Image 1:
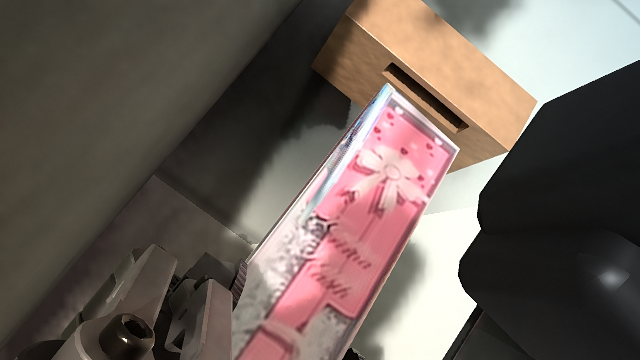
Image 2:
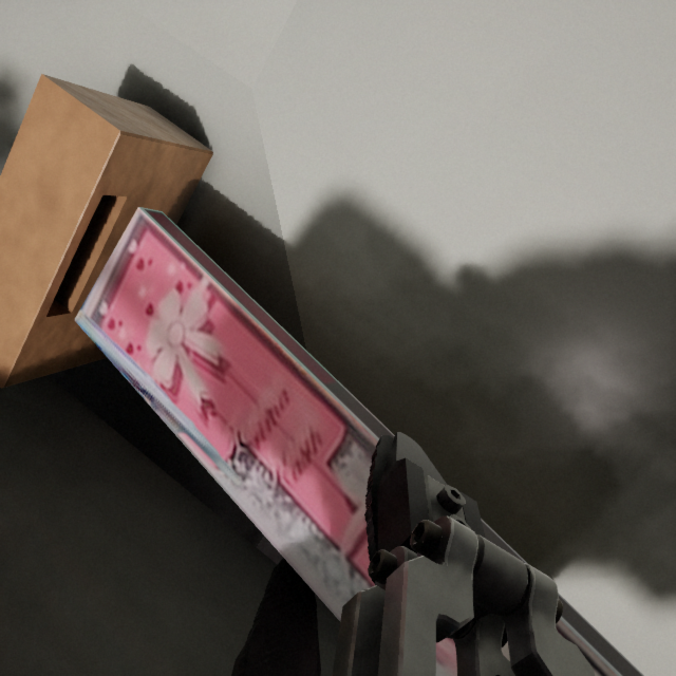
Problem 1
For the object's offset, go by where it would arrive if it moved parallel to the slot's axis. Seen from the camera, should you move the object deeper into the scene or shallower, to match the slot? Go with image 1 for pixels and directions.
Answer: Shallower
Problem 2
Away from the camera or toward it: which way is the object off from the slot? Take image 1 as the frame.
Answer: away
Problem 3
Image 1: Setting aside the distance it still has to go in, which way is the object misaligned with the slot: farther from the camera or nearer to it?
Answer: Farther
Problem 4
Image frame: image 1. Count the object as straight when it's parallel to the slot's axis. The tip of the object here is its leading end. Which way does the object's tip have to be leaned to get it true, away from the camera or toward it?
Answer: Toward
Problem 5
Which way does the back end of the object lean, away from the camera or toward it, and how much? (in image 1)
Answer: Toward the camera, 11 degrees.
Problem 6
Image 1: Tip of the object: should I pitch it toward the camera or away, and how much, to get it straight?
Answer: Toward, 11°
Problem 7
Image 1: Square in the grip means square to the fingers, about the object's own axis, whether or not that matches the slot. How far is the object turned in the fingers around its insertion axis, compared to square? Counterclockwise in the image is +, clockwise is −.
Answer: -2°
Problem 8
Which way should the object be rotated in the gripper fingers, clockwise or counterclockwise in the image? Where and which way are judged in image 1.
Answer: Counterclockwise
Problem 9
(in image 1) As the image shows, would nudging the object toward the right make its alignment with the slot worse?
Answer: Yes
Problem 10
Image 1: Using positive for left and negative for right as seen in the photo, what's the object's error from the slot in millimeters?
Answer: -2.8 mm
